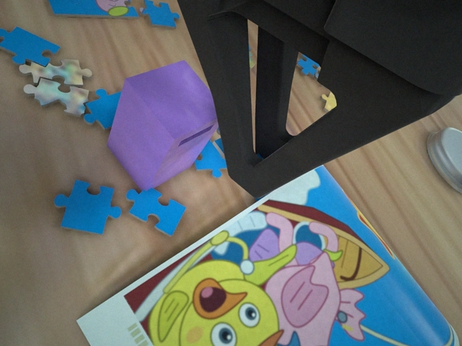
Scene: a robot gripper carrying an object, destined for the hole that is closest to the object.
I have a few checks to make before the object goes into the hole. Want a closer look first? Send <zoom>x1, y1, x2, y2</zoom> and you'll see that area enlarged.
<zoom>130, 60, 260, 190</zoom>
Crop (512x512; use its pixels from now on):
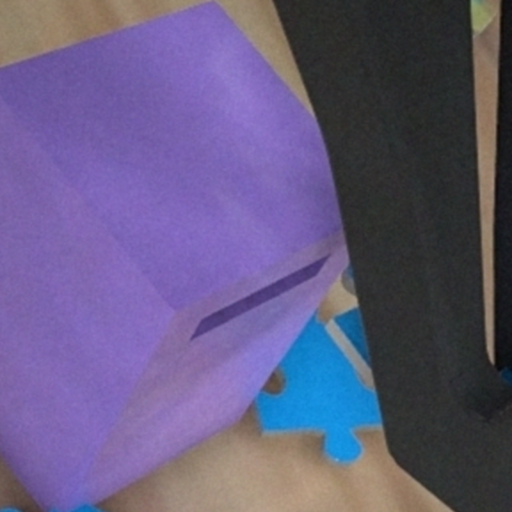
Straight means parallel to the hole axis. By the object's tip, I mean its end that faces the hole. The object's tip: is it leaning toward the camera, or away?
away
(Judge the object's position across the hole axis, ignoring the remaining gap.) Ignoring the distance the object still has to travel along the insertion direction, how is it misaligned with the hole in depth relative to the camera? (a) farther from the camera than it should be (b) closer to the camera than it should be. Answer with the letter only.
a
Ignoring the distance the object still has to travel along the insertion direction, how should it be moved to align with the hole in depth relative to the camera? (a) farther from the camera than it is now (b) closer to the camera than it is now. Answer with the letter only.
b
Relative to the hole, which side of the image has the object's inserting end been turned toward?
Right
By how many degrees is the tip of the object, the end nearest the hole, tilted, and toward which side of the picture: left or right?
2° to the right
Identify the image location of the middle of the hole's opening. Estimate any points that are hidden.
(262, 296)
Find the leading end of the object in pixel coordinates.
(354, 259)
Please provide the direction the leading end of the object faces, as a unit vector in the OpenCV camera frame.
[-0.59, -0.79, 0.17]
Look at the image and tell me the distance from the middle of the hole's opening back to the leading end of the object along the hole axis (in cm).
0.20
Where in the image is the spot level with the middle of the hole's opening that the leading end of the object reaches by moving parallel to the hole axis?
(341, 244)
